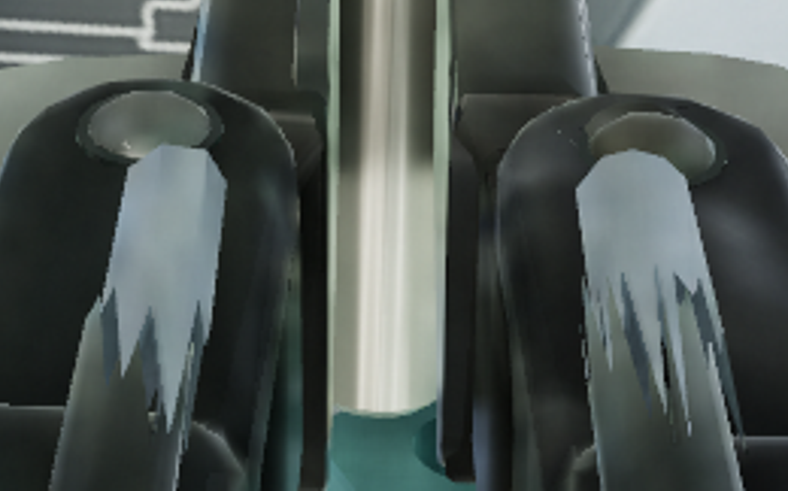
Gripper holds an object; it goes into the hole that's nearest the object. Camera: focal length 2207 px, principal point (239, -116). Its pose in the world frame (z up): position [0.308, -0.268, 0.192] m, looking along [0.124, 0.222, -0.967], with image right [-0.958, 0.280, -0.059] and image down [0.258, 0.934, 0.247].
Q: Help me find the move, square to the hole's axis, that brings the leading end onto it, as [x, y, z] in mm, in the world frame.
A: [-6.7, 2.0, -1.6]
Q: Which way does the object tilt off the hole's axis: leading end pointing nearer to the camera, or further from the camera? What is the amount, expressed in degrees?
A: Nearer, 6 degrees
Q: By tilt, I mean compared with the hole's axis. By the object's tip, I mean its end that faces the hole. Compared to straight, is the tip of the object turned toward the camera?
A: Yes
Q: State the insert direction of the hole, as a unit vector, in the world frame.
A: [0.28, 0.96, 0.00]
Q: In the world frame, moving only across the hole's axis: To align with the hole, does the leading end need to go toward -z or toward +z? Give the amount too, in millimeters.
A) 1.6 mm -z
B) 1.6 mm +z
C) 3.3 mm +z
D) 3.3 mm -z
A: A
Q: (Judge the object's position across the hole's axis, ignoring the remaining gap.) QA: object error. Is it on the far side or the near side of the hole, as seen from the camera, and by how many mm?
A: Near side, 1.9 mm
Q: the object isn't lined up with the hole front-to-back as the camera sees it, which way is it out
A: forward, toward the camera
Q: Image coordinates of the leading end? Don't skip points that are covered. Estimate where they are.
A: (377, 397)
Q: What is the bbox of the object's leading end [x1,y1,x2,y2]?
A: [312, 373, 442, 423]
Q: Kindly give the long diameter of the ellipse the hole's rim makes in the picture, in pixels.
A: 154 px
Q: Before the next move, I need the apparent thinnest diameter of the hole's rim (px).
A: 75 px
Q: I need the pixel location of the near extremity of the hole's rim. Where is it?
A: (489, 486)
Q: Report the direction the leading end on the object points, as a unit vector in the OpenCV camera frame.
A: [-0.01, 0.99, 0.15]
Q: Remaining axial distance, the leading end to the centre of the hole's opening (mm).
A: 4.0 mm
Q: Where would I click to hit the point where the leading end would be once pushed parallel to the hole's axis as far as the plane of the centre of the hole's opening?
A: (376, 456)
